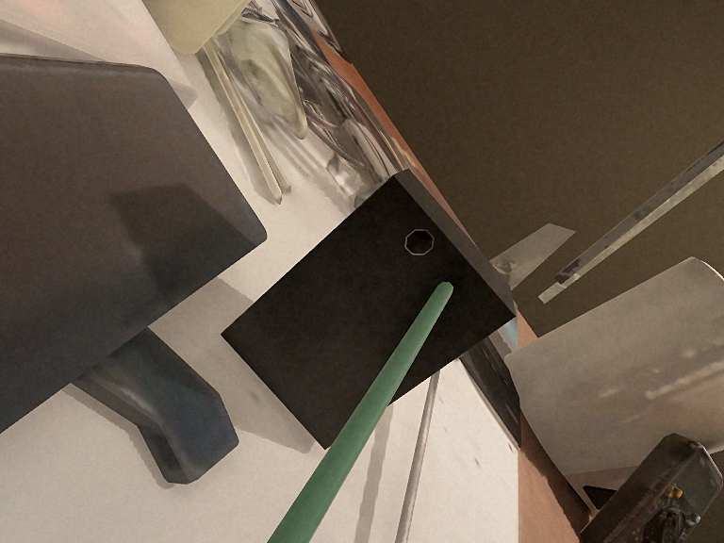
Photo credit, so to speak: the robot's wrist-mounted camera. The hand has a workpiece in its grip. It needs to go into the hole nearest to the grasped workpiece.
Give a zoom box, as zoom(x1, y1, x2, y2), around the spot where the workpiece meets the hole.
zoom(380, 210, 530, 360)
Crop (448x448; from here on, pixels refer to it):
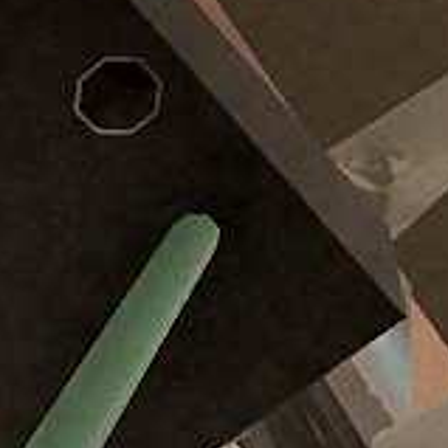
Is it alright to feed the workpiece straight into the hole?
No. Tilt the workpiece's back end 7 degrees right and 10 degrees closer to the camera, pivoting on its leading end. Shift the workpiece 13 mm left and 10 mm closer to the camera. Then push it straight in.
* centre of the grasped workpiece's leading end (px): [195, 234]
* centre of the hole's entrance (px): [117, 96]
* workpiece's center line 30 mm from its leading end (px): [111, 372]
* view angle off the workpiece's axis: 27 degrees
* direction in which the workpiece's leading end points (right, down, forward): [0.39, -0.36, 0.85]
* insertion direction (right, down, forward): [0.23, -0.26, 0.94]
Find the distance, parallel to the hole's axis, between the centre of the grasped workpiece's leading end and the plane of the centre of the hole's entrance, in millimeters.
Can't tell exactly when looking along the axis: about 1 to 17 mm. A look from the side would settle it.
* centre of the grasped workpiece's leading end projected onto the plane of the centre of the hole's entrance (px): [197, 225]
